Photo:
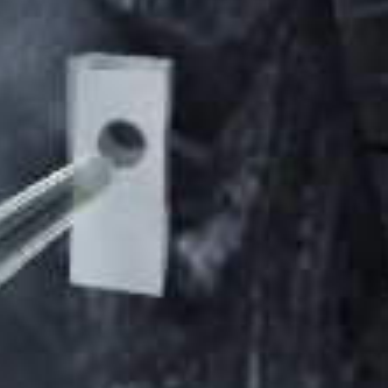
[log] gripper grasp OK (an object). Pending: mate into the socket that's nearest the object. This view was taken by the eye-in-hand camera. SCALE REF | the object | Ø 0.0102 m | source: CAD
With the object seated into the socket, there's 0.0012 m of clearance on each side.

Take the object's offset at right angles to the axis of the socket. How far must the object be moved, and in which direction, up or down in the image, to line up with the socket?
6 mm up

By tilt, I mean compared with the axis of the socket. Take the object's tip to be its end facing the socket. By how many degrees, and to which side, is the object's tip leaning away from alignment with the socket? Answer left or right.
3.9 degrees, right

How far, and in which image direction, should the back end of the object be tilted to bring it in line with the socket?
3.9° to the right

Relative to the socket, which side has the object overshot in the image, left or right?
Left

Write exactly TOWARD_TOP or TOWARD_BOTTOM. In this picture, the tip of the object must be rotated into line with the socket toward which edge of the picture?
TOWARD_TOP

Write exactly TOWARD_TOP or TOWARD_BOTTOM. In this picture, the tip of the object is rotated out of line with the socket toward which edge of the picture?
TOWARD_BOTTOM

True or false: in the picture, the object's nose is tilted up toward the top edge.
False
